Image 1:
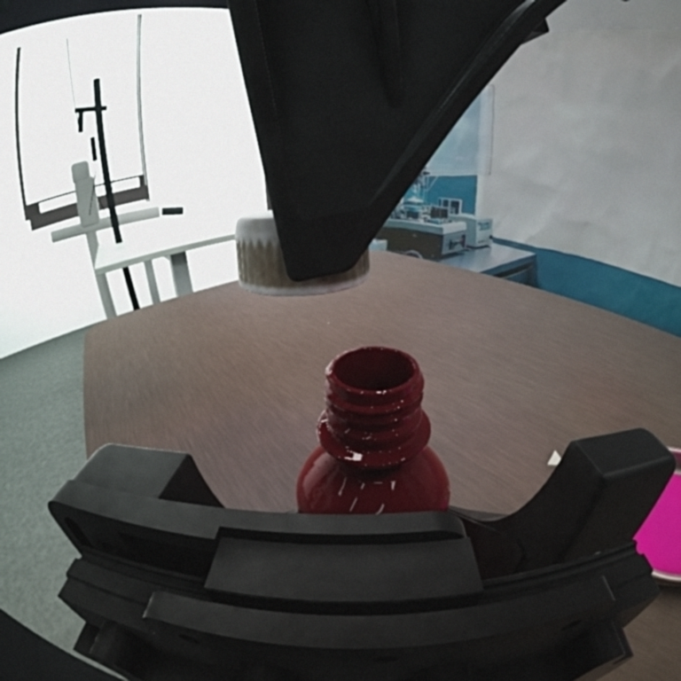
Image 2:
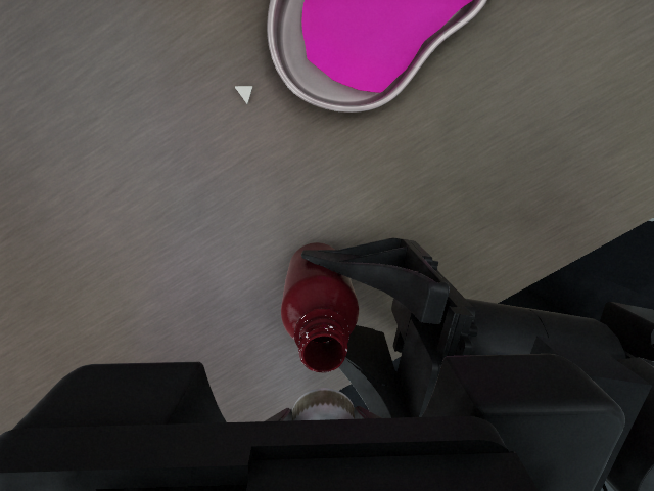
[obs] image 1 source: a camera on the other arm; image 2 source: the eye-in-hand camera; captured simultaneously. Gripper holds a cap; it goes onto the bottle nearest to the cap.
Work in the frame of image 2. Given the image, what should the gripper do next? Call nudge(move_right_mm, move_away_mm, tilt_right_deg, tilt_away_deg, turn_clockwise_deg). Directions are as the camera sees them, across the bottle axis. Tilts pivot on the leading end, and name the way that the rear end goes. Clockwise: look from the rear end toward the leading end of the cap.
nudge(2.4, -15.9, 1, 2, 0)
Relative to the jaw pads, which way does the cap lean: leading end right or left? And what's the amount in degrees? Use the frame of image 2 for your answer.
Hard to tell from this view: somewhere between 8.0° left and 36.0° right. A closer look or another angle would help.
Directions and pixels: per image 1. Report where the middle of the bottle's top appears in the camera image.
(374, 366)
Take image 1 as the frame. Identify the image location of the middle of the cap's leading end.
(304, 276)
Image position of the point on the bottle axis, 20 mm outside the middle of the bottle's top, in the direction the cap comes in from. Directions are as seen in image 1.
(373, 294)
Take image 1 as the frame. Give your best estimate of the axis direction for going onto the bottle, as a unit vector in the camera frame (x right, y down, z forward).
[0.05, 0.89, 0.45]
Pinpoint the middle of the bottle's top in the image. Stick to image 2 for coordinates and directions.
(323, 353)
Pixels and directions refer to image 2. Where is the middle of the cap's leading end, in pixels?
(323, 415)
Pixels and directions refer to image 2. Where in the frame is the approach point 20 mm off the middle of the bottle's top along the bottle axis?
(325, 378)
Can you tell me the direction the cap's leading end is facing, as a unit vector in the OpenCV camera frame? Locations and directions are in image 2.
[-0.04, -0.23, 0.97]
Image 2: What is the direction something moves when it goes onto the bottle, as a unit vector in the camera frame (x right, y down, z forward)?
[-0.06, -0.26, 0.96]
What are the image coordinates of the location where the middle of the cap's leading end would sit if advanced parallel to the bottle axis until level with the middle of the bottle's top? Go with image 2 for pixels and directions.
(321, 379)
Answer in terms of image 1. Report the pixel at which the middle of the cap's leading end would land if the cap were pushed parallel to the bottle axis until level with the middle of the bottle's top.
(313, 370)
